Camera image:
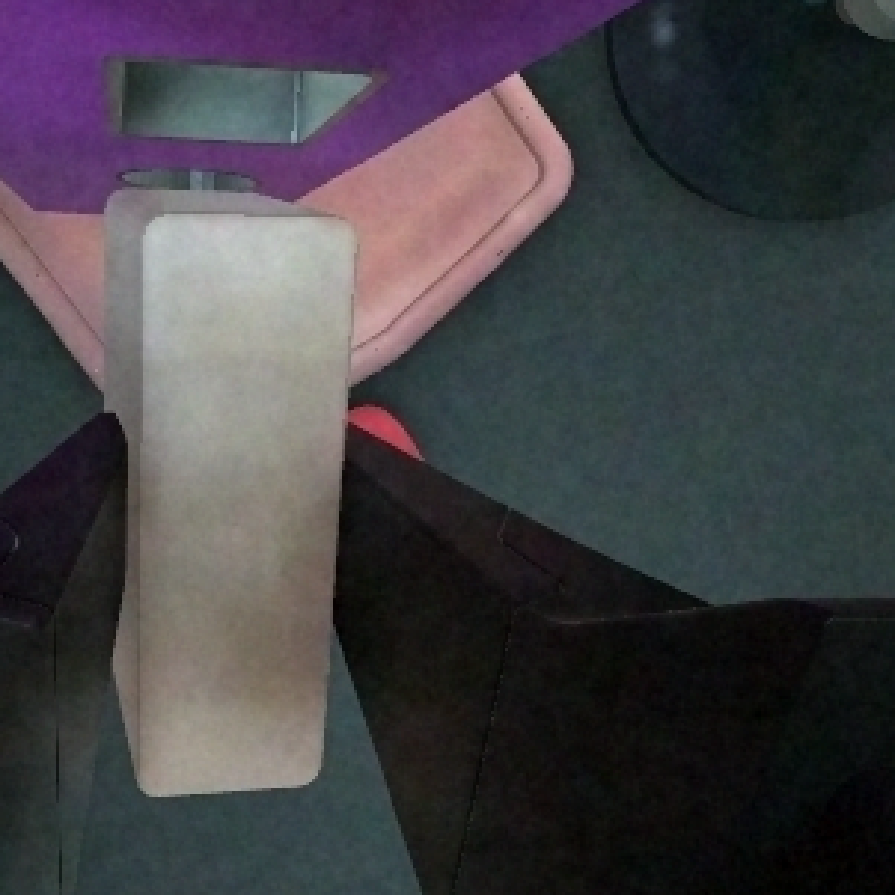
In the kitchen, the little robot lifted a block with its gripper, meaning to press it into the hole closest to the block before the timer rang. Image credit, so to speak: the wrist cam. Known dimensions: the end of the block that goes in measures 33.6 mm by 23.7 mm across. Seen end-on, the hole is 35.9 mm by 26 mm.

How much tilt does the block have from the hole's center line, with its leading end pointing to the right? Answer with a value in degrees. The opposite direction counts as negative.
-0.7

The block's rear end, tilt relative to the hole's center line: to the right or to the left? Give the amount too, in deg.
Right, 0.7°

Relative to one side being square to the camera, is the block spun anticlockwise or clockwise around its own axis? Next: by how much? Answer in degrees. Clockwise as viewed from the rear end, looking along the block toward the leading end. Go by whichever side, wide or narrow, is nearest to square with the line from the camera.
Clockwise, 14.5°

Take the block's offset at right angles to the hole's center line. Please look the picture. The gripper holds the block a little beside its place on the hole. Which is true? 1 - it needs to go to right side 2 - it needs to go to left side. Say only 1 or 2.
1

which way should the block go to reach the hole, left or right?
right

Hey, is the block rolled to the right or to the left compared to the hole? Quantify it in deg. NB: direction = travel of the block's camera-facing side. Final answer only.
Right, 8.5°

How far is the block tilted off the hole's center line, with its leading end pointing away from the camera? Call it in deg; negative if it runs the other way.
-12.5

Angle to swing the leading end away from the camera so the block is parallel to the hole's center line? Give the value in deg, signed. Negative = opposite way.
+12.5

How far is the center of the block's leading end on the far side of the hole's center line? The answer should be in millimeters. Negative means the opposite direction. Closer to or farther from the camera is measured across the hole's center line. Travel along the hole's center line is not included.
-1.6

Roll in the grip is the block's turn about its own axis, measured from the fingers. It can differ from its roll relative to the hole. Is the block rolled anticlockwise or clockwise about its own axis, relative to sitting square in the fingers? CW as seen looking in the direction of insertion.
Clockwise
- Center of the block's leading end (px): (216, 197)
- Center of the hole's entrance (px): (226, 110)
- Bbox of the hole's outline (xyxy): [117, 59, 376, 145]
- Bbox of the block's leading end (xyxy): [106, 186, 360, 213]
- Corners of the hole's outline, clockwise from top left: (117, 59), (376, 76), (299, 145), (120, 134)
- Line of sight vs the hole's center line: 76.4°
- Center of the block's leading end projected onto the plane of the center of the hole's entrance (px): (221, 106)
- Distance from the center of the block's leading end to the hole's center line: 1.7 mm
